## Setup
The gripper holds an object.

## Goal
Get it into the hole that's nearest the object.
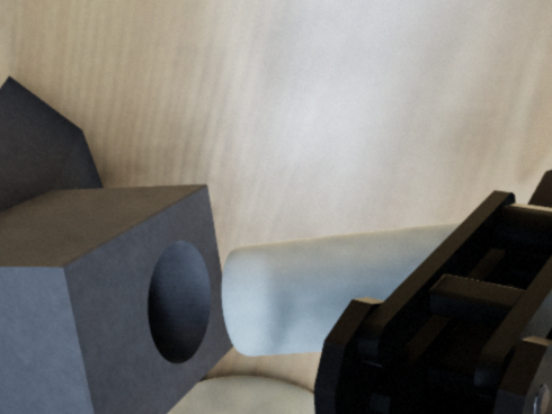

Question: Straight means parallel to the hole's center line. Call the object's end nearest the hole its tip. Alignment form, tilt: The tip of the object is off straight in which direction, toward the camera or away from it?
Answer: The tip is off straight by 6.9° toward the camera.

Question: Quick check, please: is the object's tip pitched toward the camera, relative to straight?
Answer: Yes

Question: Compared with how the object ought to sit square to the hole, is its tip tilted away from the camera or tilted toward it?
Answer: Toward it

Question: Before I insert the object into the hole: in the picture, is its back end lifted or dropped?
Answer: Lifted

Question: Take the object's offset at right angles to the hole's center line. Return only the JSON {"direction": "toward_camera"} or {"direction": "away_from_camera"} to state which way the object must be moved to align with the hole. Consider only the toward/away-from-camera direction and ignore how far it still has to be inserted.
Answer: {"direction": "toward_camera"}

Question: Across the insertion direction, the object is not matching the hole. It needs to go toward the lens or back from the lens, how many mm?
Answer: Toward the lens, 8.4 mm.
